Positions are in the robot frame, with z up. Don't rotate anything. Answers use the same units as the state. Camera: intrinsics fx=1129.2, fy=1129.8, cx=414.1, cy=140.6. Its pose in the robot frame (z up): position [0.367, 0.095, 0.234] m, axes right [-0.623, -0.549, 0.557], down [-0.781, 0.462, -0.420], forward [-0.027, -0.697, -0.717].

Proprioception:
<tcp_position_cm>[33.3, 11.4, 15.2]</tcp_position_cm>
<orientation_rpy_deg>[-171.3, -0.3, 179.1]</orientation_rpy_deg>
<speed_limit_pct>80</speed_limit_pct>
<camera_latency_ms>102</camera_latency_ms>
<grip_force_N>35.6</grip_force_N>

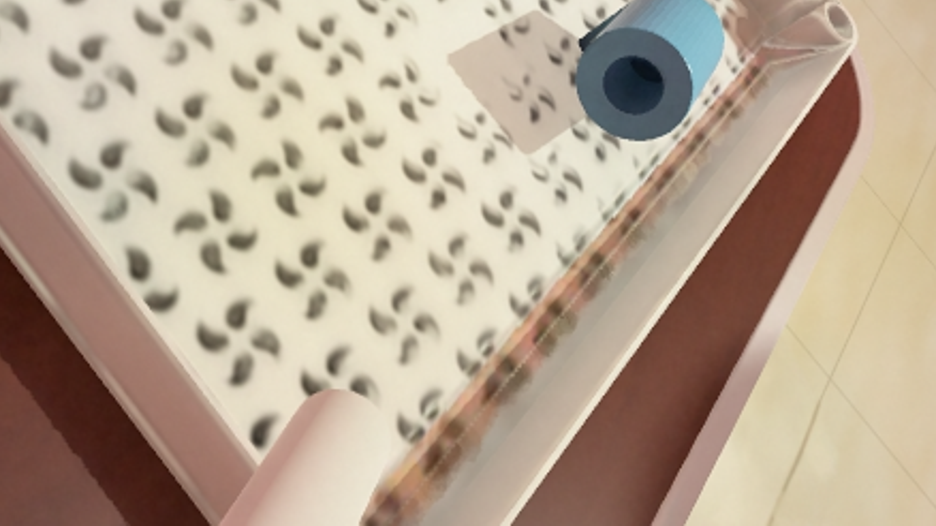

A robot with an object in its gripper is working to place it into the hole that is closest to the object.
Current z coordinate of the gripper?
15.2
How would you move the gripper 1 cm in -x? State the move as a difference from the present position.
[-1.0, 0.0, 0.0]
